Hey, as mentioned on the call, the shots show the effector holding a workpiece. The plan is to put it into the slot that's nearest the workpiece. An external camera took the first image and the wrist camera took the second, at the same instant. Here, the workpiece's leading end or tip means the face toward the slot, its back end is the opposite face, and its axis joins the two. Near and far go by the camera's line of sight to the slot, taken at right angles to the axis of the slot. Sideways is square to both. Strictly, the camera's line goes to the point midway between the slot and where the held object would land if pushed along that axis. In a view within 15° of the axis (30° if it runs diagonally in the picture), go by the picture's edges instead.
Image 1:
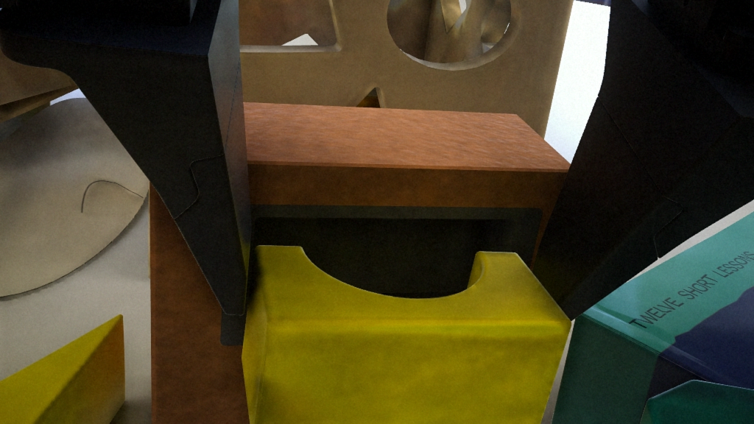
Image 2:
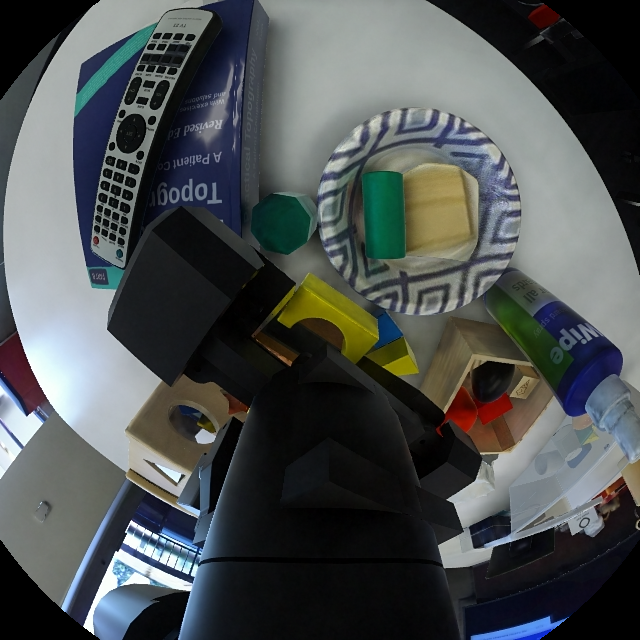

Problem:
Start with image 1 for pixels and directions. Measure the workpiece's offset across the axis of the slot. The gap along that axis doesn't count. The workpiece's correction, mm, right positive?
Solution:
3 mm

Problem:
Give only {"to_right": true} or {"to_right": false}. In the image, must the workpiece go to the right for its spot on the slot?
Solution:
{"to_right": true}

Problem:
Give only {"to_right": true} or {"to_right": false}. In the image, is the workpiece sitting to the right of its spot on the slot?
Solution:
{"to_right": false}

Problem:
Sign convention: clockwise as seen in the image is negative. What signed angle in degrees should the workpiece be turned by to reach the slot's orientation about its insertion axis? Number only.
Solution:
3

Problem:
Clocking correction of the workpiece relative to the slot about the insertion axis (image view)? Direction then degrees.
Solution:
CCW 3 deg
